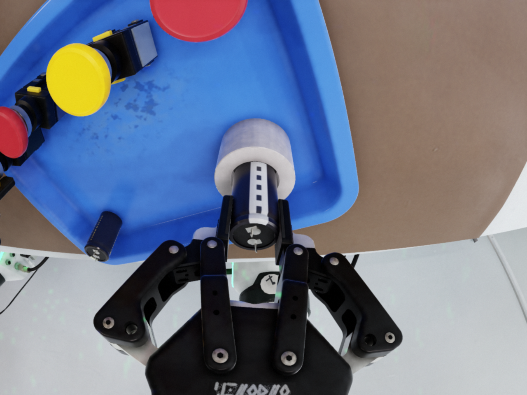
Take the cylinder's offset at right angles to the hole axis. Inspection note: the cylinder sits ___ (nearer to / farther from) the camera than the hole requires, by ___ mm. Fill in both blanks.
Nearer to, 3.8 mm
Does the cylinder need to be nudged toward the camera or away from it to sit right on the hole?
Away from it
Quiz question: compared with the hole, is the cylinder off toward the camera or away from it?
Toward it
